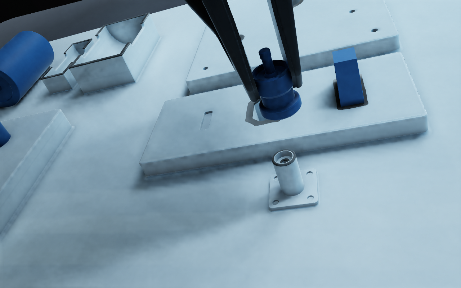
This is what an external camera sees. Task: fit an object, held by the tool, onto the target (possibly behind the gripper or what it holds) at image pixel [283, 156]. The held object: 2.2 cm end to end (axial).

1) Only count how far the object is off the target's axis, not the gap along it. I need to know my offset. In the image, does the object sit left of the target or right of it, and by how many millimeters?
Right of it, 3.8 mm
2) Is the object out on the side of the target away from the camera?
Yes
